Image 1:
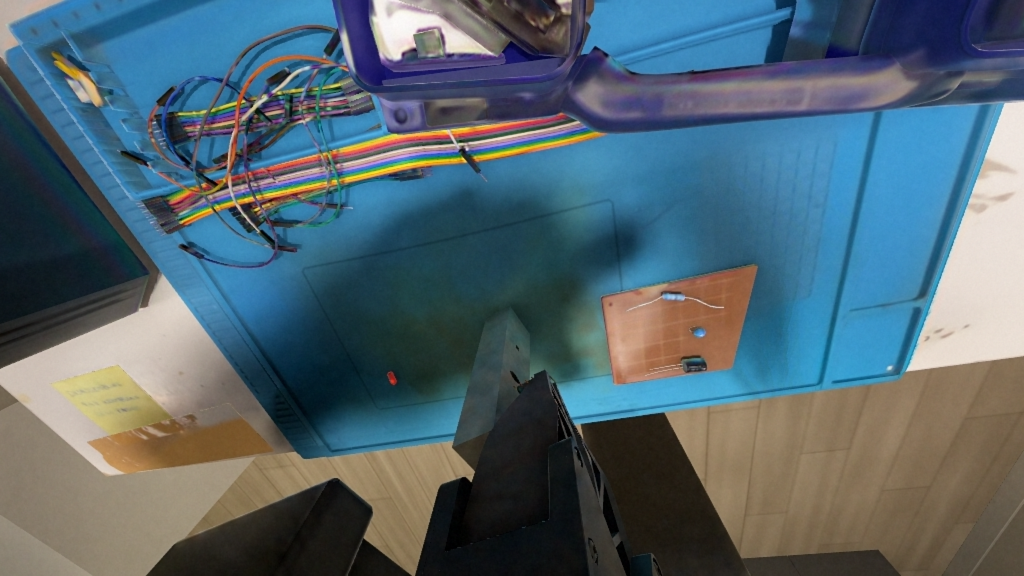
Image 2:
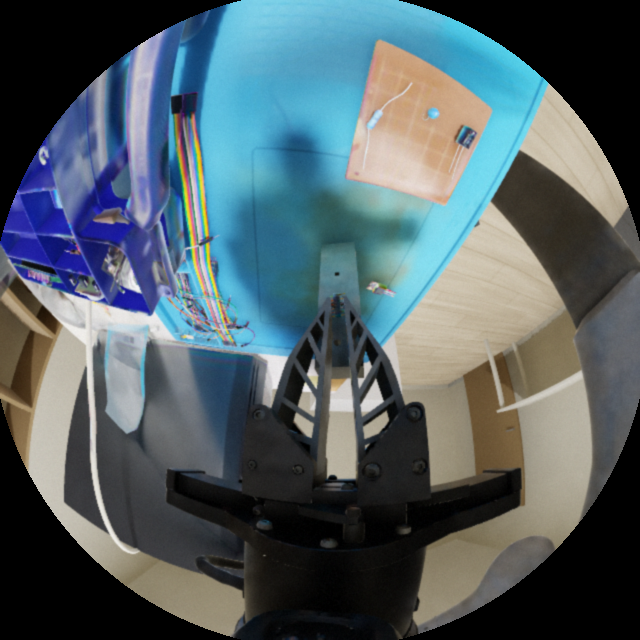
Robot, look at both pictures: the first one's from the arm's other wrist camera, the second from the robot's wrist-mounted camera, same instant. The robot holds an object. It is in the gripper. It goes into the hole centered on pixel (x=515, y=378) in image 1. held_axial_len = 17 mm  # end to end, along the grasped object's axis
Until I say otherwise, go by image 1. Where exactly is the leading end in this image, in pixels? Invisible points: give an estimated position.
(517,392)
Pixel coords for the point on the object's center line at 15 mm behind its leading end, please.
(546,377)
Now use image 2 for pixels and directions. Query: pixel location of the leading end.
(339,316)
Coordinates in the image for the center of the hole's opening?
(337,304)
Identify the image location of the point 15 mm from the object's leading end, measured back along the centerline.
(337,297)
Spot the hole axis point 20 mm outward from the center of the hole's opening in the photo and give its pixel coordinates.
(332,281)
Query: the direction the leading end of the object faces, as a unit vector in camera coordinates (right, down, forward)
[0.11, 0.65, 0.75]
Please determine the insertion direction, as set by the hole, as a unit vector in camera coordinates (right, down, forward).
[0.18, 0.54, 0.82]
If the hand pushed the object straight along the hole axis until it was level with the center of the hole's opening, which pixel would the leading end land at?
(339,317)
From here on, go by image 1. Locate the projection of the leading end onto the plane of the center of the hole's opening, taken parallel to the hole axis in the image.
(516,393)
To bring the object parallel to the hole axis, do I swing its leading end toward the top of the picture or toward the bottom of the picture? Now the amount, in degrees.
up, 2°
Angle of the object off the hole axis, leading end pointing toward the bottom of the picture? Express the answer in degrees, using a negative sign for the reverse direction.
2
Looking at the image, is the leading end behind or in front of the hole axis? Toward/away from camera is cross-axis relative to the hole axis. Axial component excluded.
in front
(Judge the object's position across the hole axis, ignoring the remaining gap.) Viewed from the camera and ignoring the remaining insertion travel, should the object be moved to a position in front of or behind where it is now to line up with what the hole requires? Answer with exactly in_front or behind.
behind
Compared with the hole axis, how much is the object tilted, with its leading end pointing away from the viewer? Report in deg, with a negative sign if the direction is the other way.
-8
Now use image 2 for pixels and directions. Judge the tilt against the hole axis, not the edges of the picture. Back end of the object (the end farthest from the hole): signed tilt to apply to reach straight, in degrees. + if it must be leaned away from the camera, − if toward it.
-7°
